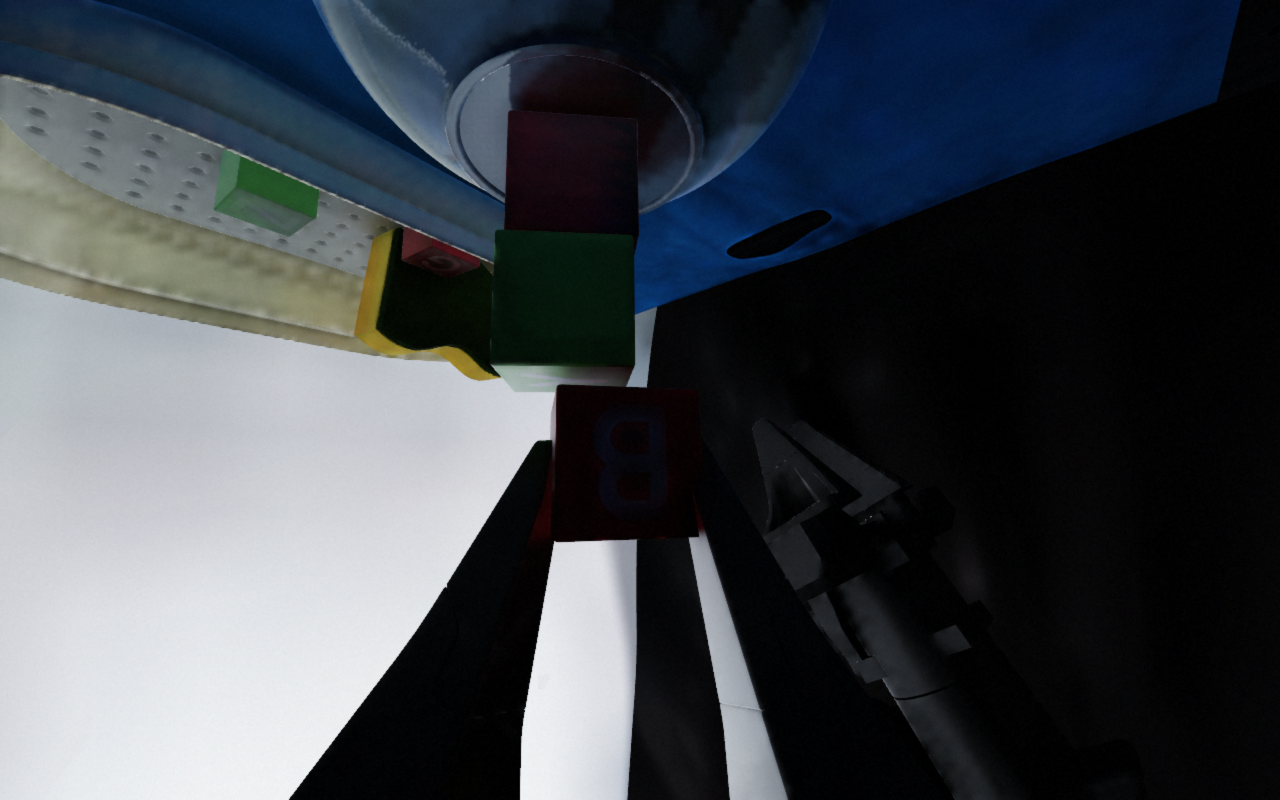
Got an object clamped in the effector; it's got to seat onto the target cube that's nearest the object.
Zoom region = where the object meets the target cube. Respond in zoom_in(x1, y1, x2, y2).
zoom_in(370, 210, 820, 660)
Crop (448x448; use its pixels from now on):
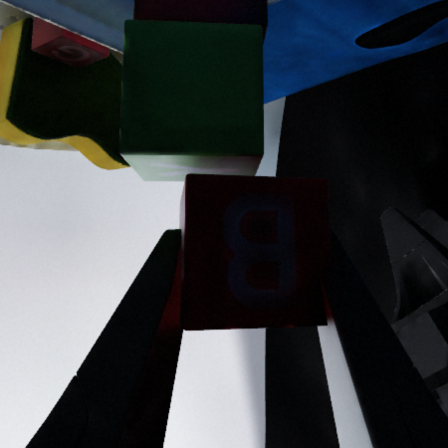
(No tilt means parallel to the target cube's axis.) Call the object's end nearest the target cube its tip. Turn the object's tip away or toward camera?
toward
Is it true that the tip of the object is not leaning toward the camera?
Yes
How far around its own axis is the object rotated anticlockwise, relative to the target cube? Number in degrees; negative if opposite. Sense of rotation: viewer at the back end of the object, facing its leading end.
-7
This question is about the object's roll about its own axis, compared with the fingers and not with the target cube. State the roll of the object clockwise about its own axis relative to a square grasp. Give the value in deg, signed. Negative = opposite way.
12
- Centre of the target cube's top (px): [195, 170]
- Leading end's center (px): [246, 190]
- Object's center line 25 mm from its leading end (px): [247, 301]
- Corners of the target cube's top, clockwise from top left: [116, 154], [264, 155], [254, 182], [141, 182]
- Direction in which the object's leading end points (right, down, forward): [-0.02, -0.98, 0.21]
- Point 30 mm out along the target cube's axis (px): [193, 303]
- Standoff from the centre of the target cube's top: 4.7 mm
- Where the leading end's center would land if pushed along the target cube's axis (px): [246, 170]
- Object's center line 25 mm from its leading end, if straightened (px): [247, 300]
